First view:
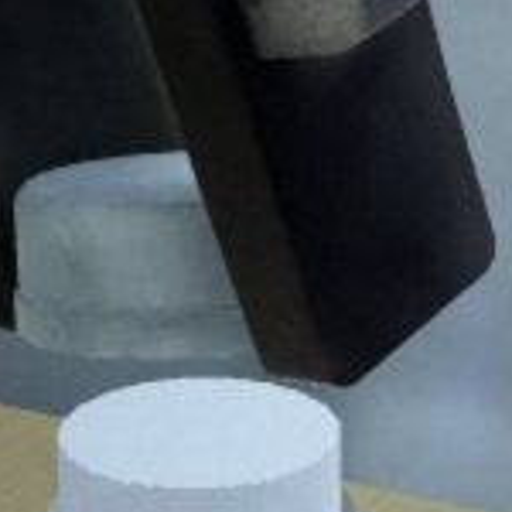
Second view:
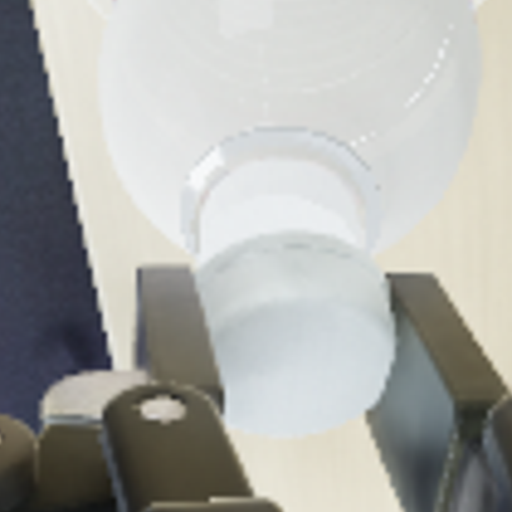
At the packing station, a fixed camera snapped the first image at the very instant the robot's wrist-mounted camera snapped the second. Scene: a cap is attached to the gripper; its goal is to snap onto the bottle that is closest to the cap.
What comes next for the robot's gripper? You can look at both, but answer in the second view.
Swing the cap's rear end 8° left and 6° to the near side, pivoting on its leading end. Move the cap 0.0014 m to the near side. Then slide it straight on.
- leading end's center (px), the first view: (199, 319)
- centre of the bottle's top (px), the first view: (200, 429)
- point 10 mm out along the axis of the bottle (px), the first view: (198, 312)
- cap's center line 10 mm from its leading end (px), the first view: (191, 194)
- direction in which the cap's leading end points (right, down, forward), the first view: [0.02, 0.97, 0.24]
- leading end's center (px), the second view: (283, 309)
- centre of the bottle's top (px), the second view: (277, 262)
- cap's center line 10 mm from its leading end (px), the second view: (291, 364)
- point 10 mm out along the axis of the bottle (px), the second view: (275, 306)
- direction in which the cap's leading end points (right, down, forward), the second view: [0.01, -0.70, 0.72]
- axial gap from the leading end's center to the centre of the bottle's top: 0.0087 m
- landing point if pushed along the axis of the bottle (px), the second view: (284, 270)
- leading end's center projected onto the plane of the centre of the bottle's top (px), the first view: (201, 420)
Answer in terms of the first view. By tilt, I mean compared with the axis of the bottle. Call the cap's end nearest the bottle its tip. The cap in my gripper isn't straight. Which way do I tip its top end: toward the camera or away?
Toward the camera.
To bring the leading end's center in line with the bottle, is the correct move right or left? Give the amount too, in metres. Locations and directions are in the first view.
left, 0.0001 m
